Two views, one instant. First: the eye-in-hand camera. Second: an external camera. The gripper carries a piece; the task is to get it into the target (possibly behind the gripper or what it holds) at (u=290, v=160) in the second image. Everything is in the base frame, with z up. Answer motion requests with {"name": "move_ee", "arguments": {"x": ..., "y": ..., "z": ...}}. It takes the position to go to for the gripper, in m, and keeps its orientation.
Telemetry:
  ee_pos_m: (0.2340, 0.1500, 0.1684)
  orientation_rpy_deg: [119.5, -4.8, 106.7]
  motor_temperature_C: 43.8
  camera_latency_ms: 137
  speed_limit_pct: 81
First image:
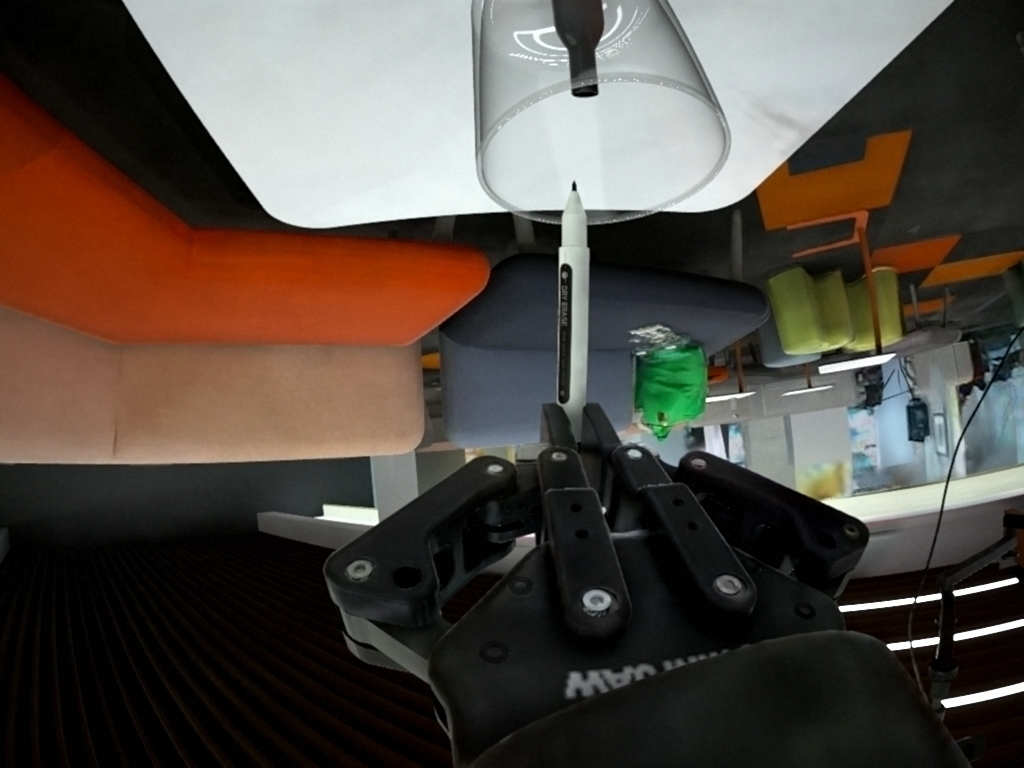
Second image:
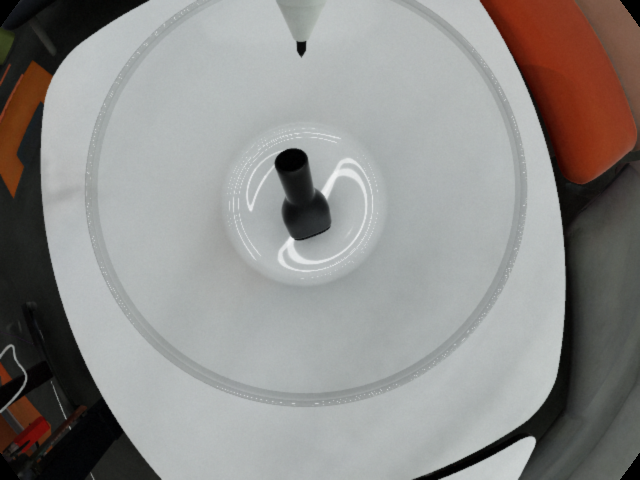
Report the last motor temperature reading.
43.8 C
